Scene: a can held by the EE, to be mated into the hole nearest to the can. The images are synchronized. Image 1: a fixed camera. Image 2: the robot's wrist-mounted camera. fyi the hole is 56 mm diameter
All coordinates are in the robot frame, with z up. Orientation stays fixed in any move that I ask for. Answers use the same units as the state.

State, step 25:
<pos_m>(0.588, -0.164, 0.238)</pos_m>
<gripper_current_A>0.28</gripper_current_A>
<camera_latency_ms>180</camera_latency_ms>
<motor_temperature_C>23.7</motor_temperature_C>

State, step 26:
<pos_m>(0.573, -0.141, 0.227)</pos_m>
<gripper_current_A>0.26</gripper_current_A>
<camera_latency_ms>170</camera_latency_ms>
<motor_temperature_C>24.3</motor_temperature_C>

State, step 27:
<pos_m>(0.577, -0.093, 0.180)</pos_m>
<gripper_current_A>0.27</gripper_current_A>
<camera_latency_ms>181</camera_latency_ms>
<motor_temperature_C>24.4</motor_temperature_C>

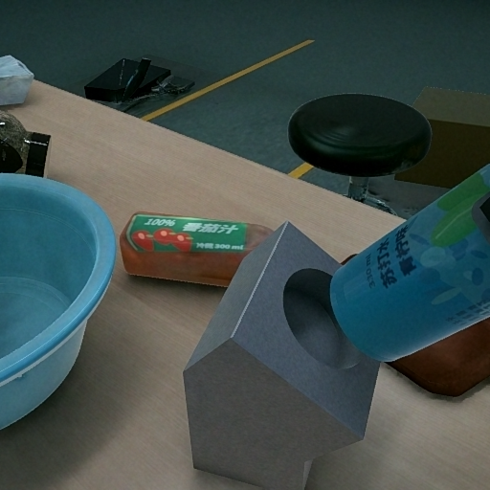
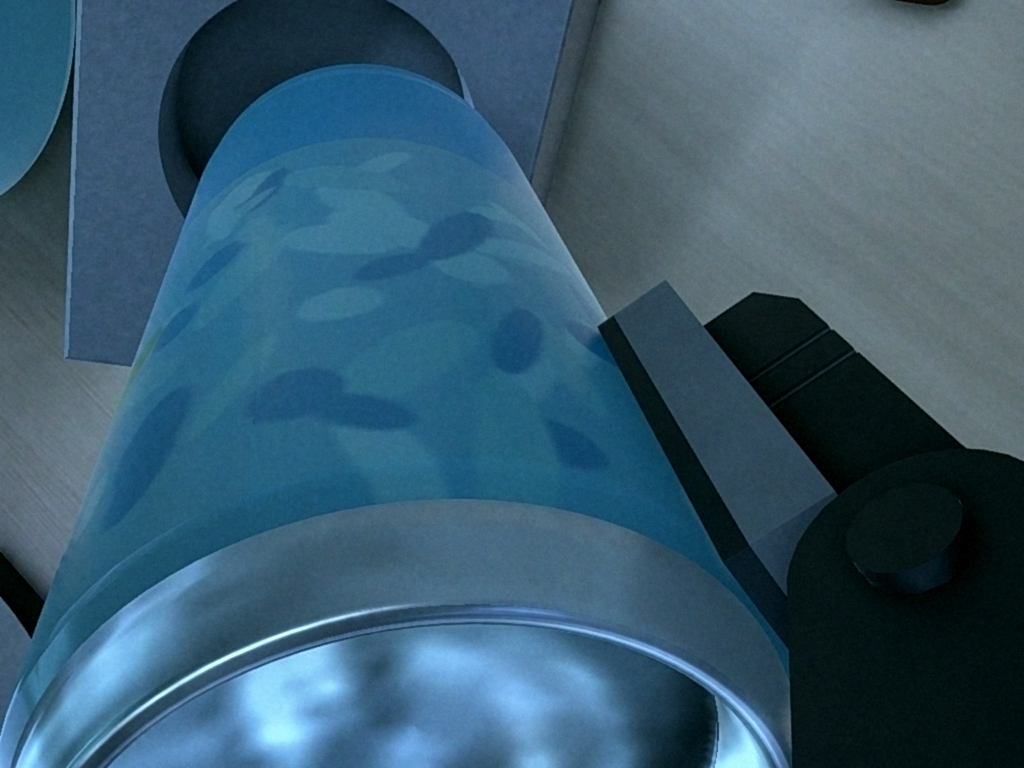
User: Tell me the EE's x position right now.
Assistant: 0.577

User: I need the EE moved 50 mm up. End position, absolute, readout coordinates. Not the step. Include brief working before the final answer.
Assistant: Now at (0.577, -0.093, 0.180)
Move by (0.000, 0.000, 0.050)
x: 0.577 + 0.000 = 0.577
y: -0.093 + 0.000 = -0.093
z: 0.180 + 0.050 = 0.230
So: (0.577, -0.093, 0.230)

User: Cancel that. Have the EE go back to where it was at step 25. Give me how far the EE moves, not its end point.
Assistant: (0.011, -0.071, 0.058)

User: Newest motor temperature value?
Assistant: 24.4 C
